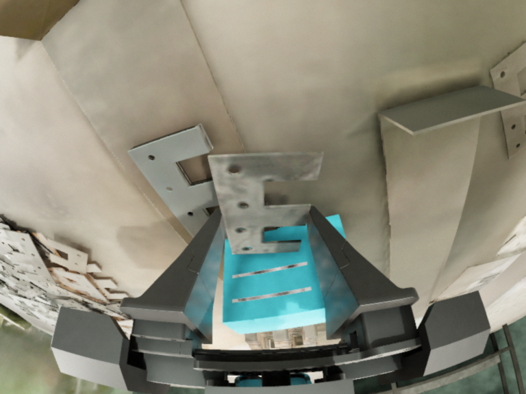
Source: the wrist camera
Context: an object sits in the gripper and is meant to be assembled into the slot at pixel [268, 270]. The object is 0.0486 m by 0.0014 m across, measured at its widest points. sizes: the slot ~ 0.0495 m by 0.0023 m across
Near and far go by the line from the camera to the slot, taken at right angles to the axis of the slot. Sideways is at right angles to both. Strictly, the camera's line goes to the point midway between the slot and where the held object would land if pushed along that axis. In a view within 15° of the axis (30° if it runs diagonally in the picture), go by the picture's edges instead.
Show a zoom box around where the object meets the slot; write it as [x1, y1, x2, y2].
[150, 100, 350, 300]
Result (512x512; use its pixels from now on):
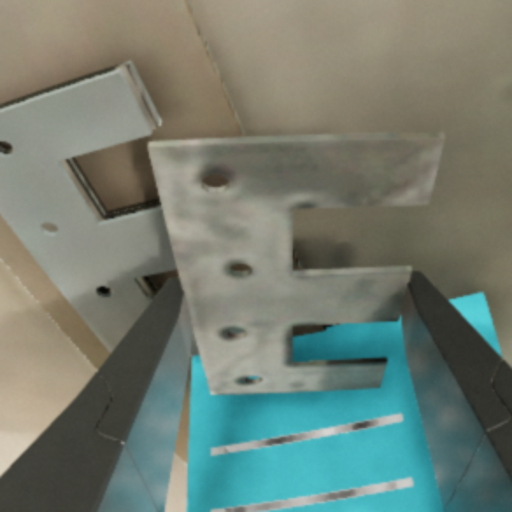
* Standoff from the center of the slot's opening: 11.2 mm
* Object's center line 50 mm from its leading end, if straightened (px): (236, 282)

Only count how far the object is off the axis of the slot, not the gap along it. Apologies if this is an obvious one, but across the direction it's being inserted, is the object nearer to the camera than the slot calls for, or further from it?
further

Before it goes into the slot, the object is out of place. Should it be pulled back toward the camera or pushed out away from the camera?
Pulled back
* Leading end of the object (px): (295, 390)
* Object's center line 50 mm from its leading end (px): (296, 301)

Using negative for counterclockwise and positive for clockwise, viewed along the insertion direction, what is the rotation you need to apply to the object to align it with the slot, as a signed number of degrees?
-2°

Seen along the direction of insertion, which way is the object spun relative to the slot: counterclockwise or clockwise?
It's spun clockwise.
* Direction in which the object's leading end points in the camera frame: [0.00, 0.57, 0.82]

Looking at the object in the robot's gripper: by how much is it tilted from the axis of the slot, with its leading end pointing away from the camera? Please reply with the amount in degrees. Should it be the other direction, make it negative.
14

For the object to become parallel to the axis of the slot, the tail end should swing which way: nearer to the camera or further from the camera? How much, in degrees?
Further, 14°
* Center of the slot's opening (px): (304, 436)
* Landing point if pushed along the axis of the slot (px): (305, 408)
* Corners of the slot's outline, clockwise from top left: (224, 446), (387, 416), (388, 423), (224, 453)

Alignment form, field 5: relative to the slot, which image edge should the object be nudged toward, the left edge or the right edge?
Left edge

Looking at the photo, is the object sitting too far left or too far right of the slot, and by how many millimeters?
Too far right, 4.5 mm

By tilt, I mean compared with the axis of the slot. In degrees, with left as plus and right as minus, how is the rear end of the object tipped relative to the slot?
-11°

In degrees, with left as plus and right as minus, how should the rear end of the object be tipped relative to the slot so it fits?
+11°
